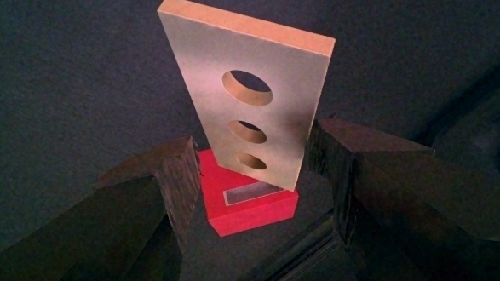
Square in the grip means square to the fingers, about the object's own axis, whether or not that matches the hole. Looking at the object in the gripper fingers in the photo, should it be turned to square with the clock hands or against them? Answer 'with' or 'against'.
against
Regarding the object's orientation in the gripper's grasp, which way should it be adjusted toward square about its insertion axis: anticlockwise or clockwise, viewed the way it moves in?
Anticlockwise
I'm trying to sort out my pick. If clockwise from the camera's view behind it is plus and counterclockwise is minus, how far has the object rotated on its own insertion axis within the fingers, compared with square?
24.6°
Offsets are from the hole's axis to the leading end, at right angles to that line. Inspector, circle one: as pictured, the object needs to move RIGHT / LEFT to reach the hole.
Left
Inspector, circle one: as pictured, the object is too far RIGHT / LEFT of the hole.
Right
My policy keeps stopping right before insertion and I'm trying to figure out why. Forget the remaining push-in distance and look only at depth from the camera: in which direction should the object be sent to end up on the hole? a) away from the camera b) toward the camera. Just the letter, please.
a
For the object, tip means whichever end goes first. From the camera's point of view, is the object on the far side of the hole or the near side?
The near side
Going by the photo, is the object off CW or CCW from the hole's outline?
It's off 35.8° CW.
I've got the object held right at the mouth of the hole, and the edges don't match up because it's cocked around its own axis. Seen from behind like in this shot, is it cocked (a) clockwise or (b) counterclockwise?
a
